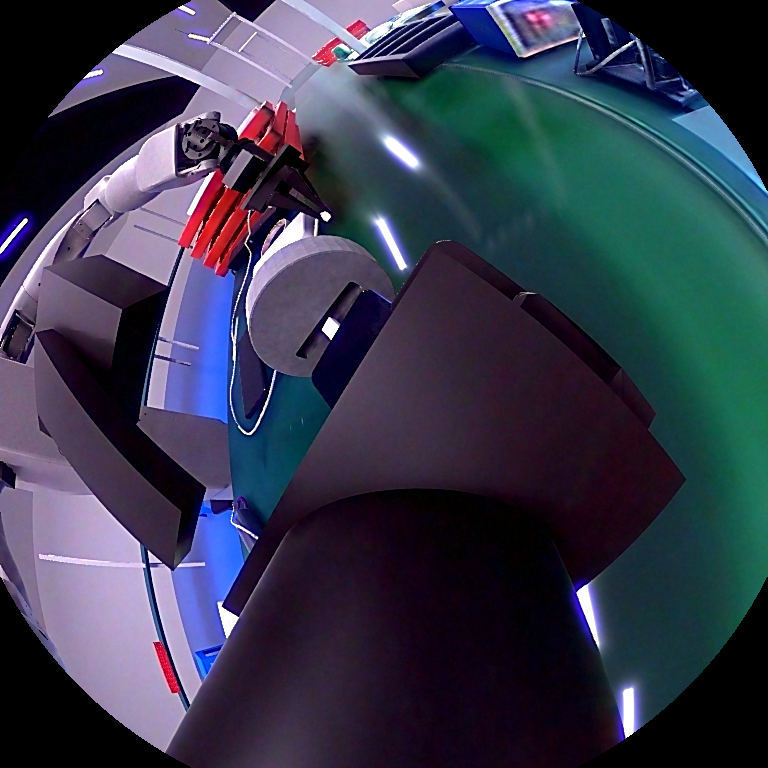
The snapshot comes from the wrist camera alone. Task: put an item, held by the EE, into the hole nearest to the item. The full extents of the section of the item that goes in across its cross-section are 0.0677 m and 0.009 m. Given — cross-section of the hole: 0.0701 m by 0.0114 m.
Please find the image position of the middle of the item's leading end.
x=327, y=324
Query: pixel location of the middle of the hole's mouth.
x=326, y=322
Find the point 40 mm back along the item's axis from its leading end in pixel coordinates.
x=357, y=353
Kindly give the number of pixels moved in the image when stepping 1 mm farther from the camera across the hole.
1.1
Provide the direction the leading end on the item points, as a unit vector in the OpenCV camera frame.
[-0.58, -0.59, 0.57]
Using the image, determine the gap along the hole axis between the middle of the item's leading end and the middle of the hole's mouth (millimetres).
2 mm
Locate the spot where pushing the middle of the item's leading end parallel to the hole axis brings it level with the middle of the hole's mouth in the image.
x=326, y=322
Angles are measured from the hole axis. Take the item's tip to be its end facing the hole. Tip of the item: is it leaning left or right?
Left.
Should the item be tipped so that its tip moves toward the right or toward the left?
Its tip should move toward the right.
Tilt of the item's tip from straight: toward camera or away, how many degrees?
Away, 3°
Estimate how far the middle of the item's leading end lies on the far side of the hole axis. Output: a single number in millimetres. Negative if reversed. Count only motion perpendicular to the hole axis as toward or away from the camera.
0
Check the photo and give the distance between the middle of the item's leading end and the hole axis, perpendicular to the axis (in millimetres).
0 mm
